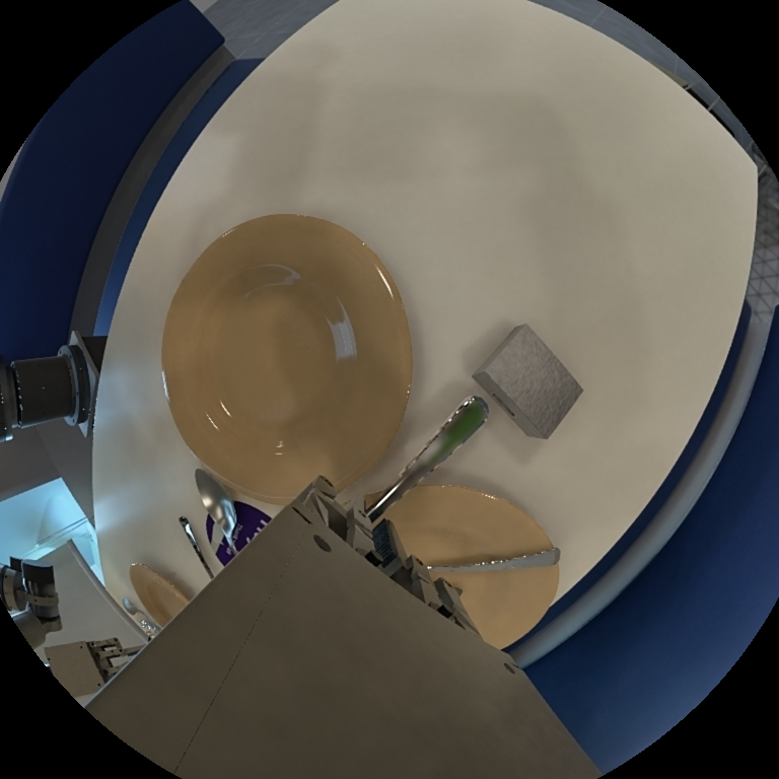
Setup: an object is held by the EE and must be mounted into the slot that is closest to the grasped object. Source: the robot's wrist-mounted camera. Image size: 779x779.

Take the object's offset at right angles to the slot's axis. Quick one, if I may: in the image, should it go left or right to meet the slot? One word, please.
right
